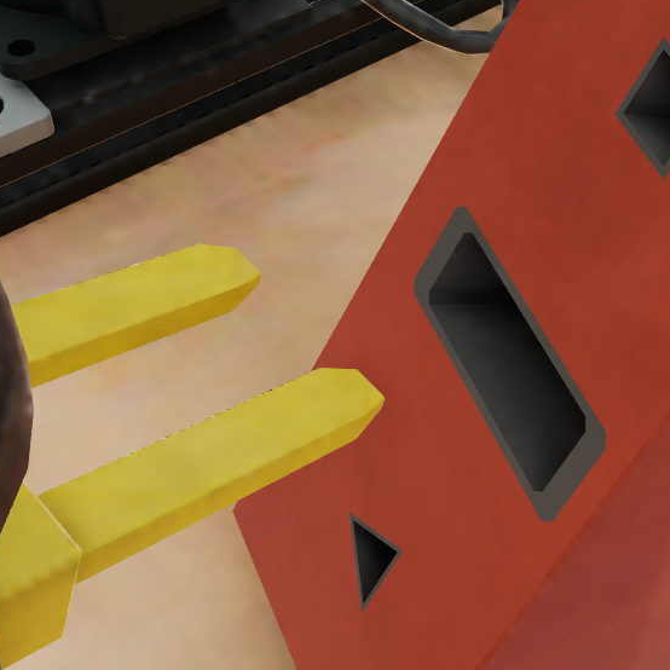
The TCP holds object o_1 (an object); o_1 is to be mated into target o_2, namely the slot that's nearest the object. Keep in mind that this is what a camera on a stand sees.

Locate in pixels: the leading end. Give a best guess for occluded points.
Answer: [307, 325]
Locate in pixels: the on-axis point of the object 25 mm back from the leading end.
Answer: [69, 424]
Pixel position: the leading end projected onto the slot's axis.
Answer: [286, 368]
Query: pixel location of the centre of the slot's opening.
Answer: [501, 356]
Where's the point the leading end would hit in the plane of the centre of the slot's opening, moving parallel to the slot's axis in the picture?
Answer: [523, 319]
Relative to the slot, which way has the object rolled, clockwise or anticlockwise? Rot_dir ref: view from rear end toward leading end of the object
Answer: anticlockwise
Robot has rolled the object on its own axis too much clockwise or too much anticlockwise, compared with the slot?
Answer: anticlockwise
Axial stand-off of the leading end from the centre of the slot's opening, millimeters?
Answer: 27.3 mm
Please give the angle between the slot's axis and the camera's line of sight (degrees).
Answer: 52°
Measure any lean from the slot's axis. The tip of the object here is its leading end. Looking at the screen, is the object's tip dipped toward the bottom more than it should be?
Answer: No
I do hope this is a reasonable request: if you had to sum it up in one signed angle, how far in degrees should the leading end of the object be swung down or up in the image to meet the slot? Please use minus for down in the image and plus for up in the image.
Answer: -18°
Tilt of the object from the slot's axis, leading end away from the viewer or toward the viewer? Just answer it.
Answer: away
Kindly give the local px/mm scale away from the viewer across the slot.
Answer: 5.4
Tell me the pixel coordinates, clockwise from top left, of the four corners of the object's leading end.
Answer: [234, 240], [391, 396], [384, 414], [230, 258]
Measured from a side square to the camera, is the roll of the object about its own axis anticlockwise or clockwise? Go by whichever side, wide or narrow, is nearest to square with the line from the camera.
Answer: anticlockwise
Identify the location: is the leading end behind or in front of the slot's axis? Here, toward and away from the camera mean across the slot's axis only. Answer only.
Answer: in front
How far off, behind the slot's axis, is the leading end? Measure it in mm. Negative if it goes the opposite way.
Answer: -4.2
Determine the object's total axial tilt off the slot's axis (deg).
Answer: 19°
